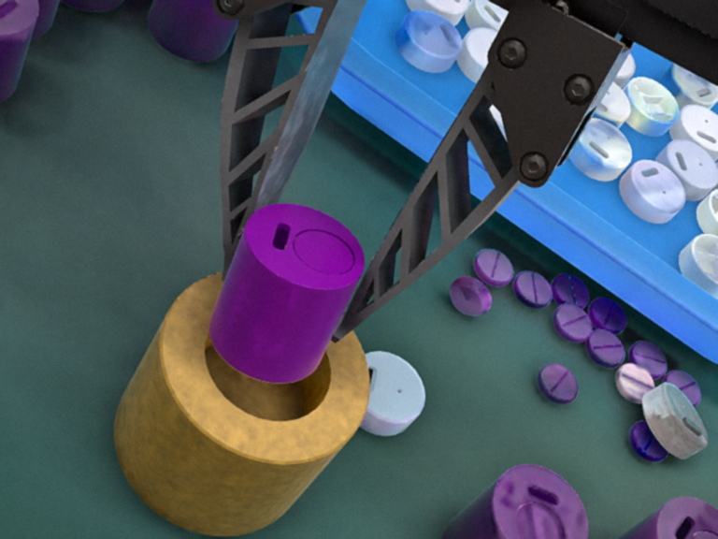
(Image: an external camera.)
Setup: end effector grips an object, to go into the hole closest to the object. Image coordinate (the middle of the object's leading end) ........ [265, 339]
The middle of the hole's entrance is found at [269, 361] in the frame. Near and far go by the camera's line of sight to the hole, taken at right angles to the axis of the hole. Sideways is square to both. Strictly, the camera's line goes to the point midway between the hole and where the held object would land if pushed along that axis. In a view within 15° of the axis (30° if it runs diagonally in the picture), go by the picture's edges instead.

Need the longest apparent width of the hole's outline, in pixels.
134
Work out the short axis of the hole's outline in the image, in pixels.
107
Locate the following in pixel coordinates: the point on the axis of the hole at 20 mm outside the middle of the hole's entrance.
[299, 316]
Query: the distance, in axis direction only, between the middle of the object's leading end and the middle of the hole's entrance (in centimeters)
0.55
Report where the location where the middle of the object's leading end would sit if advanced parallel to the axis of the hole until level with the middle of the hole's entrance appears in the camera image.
[257, 351]
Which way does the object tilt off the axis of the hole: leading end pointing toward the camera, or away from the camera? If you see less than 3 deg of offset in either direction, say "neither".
toward
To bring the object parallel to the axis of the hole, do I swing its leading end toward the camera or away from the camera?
away
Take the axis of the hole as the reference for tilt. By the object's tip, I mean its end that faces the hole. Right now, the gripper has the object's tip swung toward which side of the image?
Right
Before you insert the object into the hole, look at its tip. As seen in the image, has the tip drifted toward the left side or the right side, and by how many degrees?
The right side, 8 degrees
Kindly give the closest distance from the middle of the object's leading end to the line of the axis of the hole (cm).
0.36
